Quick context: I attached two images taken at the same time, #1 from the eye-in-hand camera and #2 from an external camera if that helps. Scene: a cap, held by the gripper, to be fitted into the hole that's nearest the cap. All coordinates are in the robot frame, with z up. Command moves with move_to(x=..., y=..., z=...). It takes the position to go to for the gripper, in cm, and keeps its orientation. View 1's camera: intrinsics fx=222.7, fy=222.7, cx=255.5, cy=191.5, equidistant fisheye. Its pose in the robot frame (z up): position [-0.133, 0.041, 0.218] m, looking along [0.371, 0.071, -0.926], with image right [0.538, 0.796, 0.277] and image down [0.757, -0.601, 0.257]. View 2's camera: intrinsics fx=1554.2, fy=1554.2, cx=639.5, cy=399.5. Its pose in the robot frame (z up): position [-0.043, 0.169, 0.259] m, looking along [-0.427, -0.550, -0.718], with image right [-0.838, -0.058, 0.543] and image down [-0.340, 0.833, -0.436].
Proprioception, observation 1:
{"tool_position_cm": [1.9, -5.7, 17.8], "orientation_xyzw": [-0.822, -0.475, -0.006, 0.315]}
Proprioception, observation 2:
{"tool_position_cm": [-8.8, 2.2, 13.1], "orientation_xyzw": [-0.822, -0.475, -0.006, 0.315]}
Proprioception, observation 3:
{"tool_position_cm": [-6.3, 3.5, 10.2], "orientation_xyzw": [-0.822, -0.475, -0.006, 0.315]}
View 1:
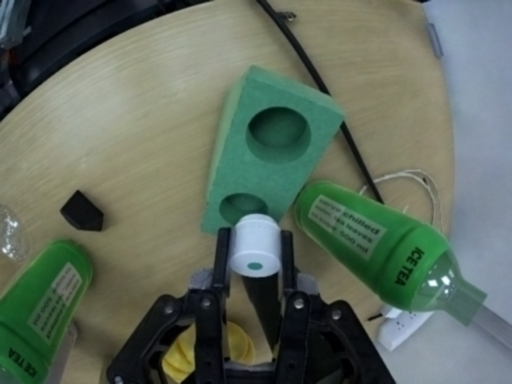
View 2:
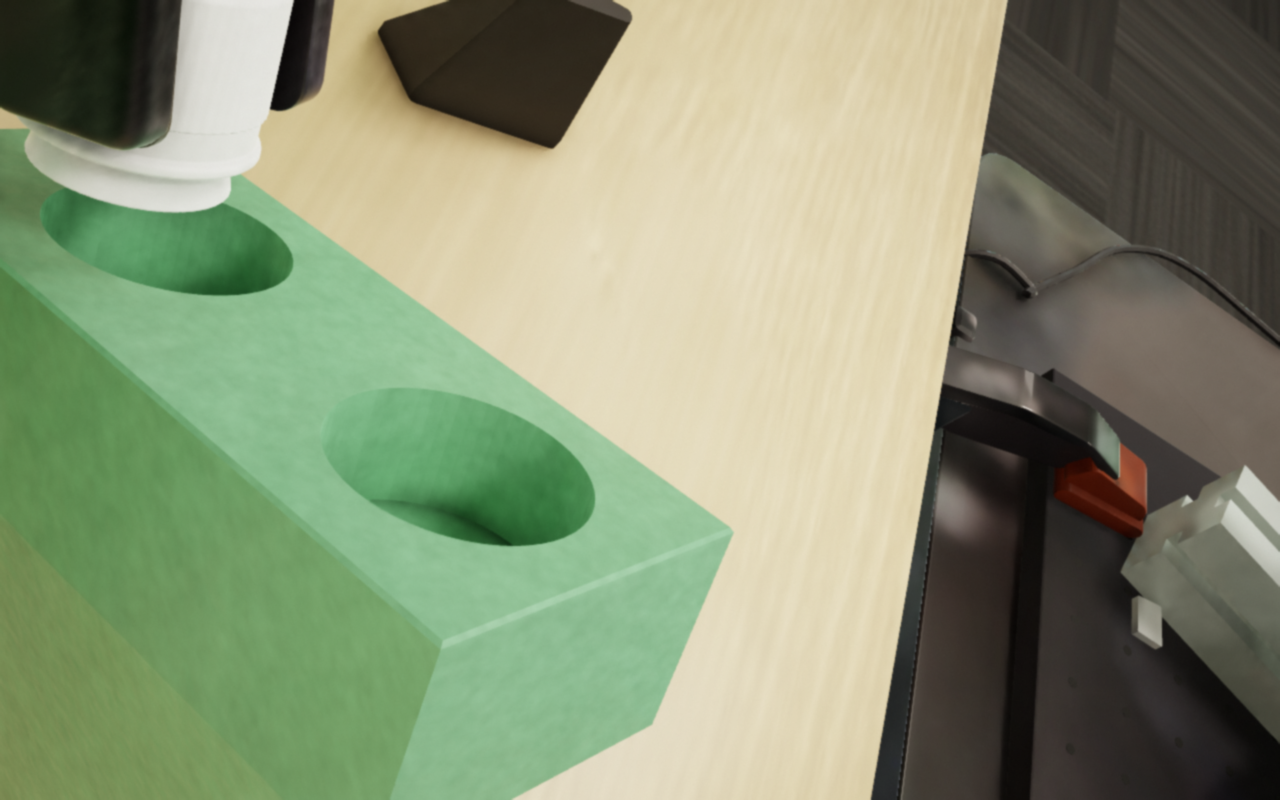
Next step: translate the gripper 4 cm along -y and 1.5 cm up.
move_to(x=-6.3, y=-0.5, z=11.7)

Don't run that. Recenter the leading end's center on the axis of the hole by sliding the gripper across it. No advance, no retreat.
move_to(x=-7.0, y=2.8, z=10.0)

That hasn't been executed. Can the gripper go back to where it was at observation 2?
move_to(x=-8.8, y=2.2, z=13.1)
